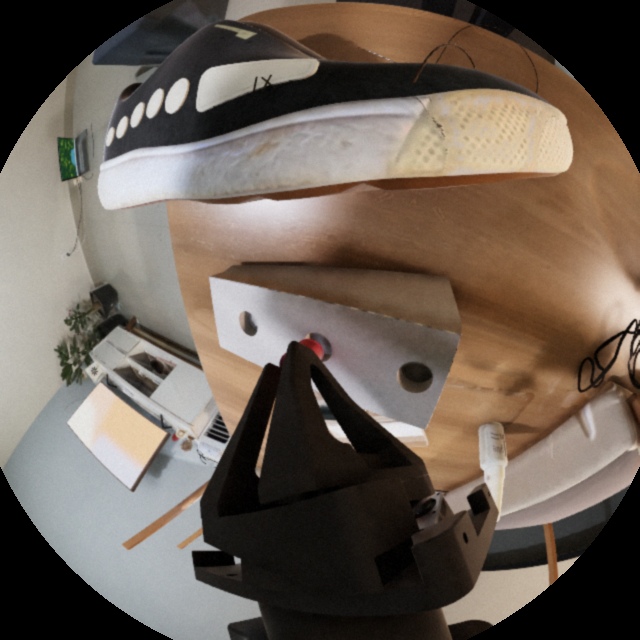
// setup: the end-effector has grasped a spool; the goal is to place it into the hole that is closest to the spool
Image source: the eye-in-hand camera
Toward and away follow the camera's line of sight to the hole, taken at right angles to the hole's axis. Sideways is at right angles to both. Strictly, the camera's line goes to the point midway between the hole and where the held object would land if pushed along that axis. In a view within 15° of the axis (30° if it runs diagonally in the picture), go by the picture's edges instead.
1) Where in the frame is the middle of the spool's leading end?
(309,352)
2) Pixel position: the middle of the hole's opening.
(317,347)
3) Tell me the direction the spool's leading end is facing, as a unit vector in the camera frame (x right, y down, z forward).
[0.27, -0.20, 0.94]
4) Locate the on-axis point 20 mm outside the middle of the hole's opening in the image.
(298,363)
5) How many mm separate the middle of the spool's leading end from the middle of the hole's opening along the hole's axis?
5.1 mm
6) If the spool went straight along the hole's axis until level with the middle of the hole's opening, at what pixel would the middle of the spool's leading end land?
(313,348)
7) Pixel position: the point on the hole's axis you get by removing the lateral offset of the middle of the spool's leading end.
(312,351)
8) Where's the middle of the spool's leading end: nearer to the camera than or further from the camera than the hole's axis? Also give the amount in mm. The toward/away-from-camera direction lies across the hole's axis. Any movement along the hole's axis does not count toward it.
Further, 2.9 mm
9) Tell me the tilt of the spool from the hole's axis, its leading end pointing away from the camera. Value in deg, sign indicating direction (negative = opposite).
18
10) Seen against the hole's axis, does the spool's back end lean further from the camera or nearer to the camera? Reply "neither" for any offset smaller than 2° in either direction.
Nearer
